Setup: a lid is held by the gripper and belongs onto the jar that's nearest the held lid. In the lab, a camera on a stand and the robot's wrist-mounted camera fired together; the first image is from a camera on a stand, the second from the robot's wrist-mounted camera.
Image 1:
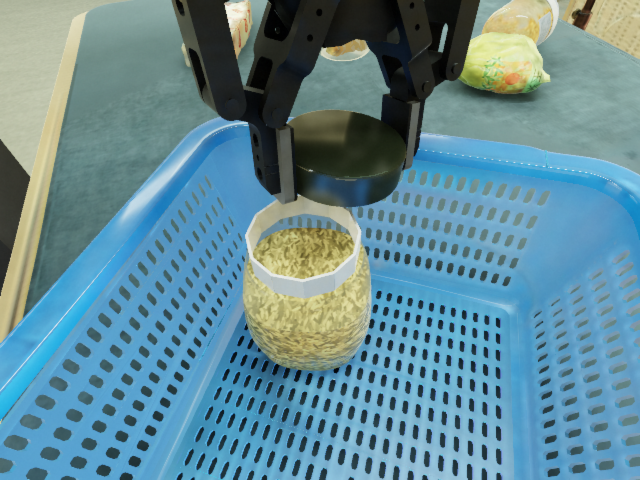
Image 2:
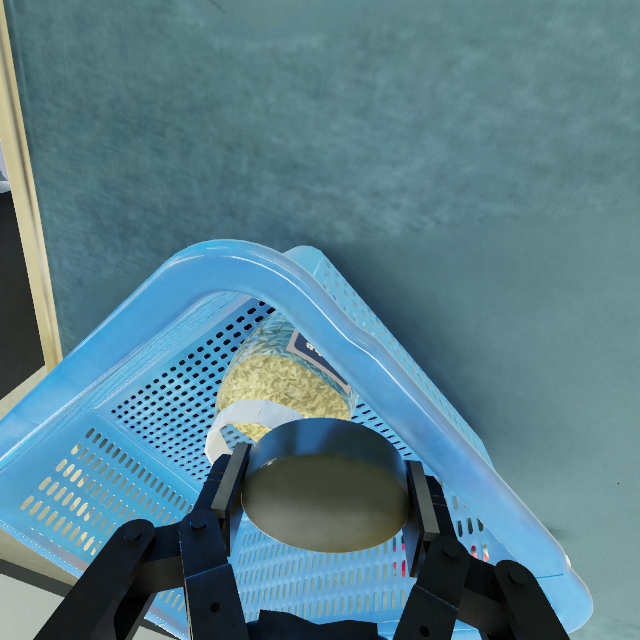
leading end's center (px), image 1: [339, 168]

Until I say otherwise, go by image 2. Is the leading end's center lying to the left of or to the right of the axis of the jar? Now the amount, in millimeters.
right, 29.5 mm
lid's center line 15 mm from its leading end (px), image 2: [324, 504]
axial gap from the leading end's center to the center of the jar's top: 11.2 mm
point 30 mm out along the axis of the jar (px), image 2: [235, 522]
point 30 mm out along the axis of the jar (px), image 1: [298, 188]
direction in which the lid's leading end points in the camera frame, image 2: [0.08, -0.54, 0.84]
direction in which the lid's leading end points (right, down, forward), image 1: [-0.08, 0.70, 0.71]
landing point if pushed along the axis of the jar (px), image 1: [338, 184]
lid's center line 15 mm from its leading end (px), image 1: [342, 144]
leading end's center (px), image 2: [326, 470]

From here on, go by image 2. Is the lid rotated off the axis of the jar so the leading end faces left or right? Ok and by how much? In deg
left, 7 degrees
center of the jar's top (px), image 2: [259, 462]

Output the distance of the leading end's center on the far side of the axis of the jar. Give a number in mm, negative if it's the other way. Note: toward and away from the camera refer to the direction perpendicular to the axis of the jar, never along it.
-27.2

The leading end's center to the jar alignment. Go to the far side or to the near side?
far side
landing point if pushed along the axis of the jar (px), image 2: [331, 448]
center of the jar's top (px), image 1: [303, 233]
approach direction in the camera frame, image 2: [0.21, -0.53, 0.82]

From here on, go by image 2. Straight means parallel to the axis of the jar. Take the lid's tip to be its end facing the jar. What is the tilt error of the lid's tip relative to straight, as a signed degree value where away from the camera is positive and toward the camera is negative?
+2°

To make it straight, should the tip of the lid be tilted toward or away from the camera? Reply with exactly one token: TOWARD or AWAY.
TOWARD

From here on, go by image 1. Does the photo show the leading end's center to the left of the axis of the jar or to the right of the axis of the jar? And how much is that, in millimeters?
right, 19.8 mm

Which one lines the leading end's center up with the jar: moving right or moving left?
left
